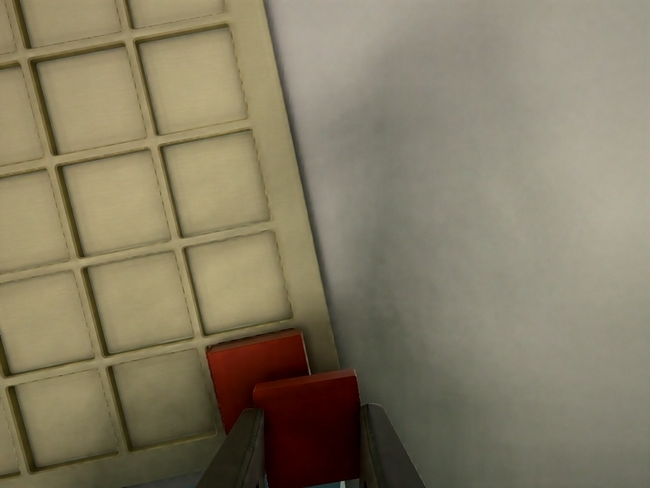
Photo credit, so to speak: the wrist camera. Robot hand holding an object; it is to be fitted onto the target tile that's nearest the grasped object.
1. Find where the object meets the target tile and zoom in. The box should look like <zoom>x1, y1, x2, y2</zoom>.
<zoom>130, 148, 470, 488</zoom>
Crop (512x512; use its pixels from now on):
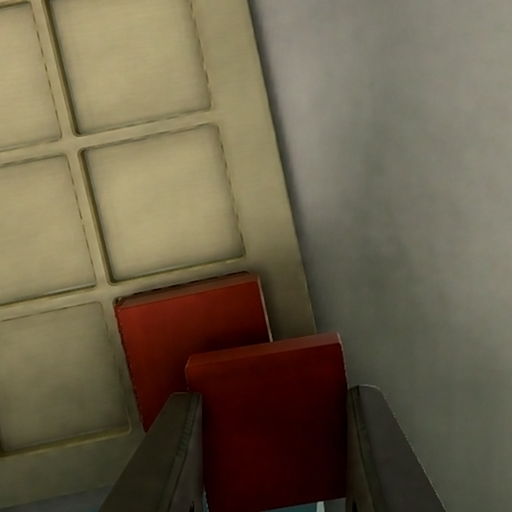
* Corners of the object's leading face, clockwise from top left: (189, 354), (338, 330), (360, 475), (213, 499)
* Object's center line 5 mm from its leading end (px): (275, 430)
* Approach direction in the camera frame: [-0.03, -0.06, 1.00]
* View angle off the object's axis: 27 deg
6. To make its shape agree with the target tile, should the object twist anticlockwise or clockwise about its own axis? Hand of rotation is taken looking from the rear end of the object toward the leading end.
Anticlockwise
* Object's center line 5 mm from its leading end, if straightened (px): (275, 431)
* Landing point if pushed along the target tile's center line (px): (275, 396)
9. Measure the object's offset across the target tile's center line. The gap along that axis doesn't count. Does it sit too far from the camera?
Yes.
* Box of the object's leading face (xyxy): [189, 330, 360, 499]
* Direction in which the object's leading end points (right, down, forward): [-0.02, -0.04, 1.00]
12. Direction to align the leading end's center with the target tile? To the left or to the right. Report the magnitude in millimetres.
13.6 mm left
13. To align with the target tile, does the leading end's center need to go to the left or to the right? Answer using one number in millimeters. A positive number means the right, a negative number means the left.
-13.6
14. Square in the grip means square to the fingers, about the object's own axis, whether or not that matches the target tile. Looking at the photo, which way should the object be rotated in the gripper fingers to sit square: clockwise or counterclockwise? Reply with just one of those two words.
clockwise
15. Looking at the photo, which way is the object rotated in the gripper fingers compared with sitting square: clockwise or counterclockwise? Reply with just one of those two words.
counterclockwise
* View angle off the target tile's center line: 25 deg
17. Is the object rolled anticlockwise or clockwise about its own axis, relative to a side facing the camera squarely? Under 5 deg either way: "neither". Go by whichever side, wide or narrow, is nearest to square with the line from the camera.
Anticlockwise
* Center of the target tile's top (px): (202, 363)
